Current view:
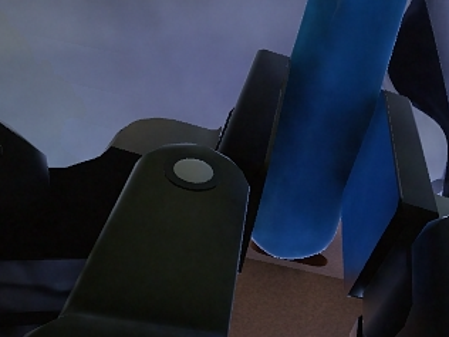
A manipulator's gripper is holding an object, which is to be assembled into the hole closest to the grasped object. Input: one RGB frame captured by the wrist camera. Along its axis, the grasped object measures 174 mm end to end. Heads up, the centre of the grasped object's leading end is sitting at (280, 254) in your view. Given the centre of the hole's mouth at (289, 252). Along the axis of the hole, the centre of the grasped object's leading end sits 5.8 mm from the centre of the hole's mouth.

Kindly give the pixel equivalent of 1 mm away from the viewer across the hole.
1.4
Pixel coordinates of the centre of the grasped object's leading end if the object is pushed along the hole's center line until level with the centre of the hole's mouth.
(275, 272)
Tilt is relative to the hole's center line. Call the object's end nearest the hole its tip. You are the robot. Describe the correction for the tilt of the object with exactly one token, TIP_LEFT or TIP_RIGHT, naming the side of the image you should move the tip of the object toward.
TIP_RIGHT
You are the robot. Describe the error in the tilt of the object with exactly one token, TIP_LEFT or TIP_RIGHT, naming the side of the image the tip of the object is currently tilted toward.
TIP_LEFT
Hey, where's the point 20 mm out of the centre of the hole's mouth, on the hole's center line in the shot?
(306, 192)
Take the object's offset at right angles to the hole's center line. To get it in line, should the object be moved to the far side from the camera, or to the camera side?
To the far side from the camera, 14.1 mm.
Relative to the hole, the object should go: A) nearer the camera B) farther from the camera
B
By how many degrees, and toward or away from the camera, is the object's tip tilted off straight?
15.2 degrees, away from the camera.
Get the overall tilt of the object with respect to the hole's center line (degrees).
15.3
